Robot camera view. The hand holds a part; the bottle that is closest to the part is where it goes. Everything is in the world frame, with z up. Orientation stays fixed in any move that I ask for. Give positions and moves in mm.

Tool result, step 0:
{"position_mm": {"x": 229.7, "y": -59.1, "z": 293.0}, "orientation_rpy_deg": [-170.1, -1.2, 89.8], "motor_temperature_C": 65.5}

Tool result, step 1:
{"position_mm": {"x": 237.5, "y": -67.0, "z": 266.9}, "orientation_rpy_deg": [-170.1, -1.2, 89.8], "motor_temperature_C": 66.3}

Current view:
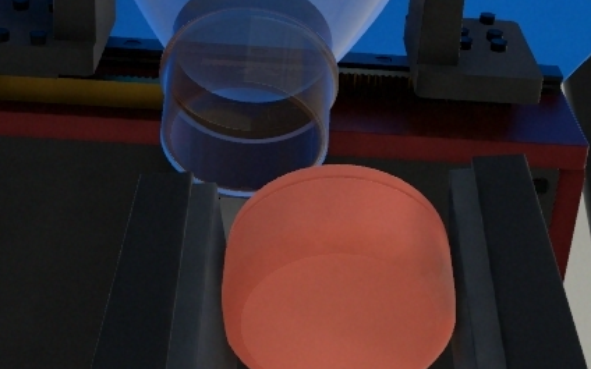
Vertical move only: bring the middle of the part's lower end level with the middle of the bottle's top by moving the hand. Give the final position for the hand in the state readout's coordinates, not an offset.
{"x": 237.5, "y": -67.0, "z": 242.5}
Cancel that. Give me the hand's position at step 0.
{"x": 229.7, "y": -59.1, "z": 293.0}
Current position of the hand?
{"x": 237.5, "y": -67.0, "z": 266.9}
